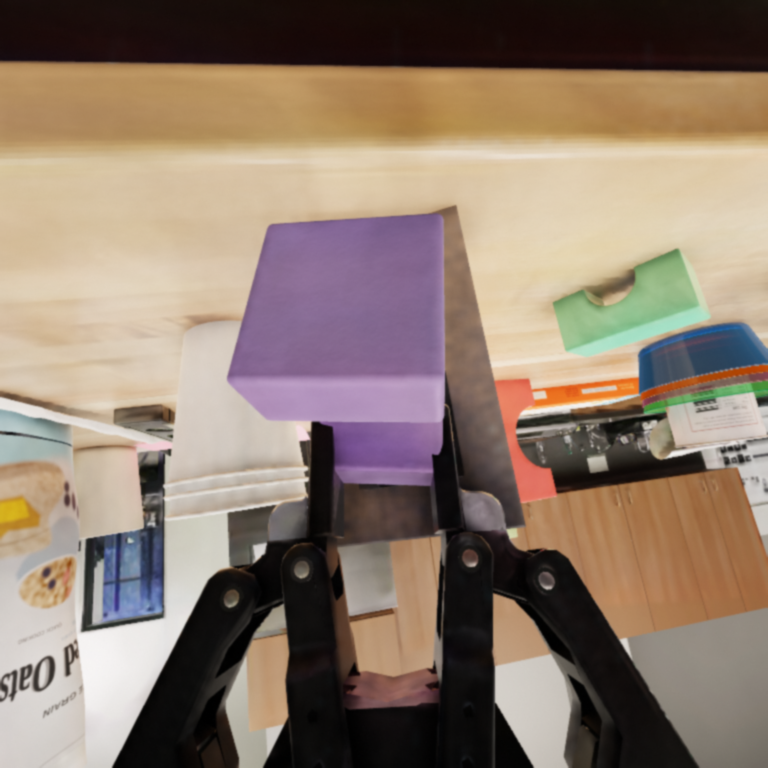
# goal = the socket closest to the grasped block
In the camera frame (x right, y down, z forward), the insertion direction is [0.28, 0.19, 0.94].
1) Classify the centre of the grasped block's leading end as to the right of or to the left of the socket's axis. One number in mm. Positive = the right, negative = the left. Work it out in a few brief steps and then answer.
Leading end at (388, 430), socket at (402, 428)
Gap along the axis ≈ 8.3 mm
Pushed straight in, it lands at (394, 431)
Its miss has a component of 7.2 px to the left
Scale that way ≈ 2.6 px/mm
Offset = 7.2 / 2.6 = 2.8 mm
Final answer: -2.8

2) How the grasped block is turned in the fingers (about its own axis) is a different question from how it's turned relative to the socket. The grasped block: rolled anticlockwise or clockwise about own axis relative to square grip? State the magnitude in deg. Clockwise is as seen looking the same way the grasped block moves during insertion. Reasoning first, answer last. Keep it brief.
Across its leading end, its midline runs from (337, 429) to (442, 430)
Square in the fingers, that would run from (336, 434) to (442, 425)
So it's rolled about 6° clockwise
Final answer: Clockwise, 6°

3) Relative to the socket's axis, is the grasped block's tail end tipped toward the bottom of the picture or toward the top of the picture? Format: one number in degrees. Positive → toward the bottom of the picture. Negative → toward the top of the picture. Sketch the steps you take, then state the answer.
Leading end at (388, 430)
50 mm back along its center line: (364, 357)
If it were straight, that would be at (332, 412)
The difference has a component of 54.7 px toward the top of the picture
At about 4.1 px/mm, that's 54.7 / 4.1 = 13.3 mm
Its tail end leans asin(13.3 / 50) = 15° that way, so its leading end points toward the bottom of the picture
Final answer: -15

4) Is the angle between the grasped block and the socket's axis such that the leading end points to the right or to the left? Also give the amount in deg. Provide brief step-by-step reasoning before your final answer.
Leading end at (388, 430)
50 mm back along its center line: (364, 357)
If it were straight, that would be at (332, 412)
The difference has a component of 28.2 px to the right
At about 3.92 px/mm, that's 28.2 / 3.92 = 7.2 mm
Its tail end leans asin(7.2 / 50) = 8° that way, so its leading end points to the left
Final answer: Left, 8°

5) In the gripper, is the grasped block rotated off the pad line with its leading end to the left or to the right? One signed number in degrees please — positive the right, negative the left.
4

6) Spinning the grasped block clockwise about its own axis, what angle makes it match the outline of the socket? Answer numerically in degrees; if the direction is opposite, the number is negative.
-9

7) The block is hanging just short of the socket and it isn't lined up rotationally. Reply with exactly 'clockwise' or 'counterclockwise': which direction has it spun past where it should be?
clockwise

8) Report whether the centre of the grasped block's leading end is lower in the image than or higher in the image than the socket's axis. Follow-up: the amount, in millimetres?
Lower, 1.1 mm

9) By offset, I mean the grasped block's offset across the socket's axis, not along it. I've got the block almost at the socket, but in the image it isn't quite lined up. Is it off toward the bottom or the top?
bottom

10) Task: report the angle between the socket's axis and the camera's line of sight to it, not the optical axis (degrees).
15°

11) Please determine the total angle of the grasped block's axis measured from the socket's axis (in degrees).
18°
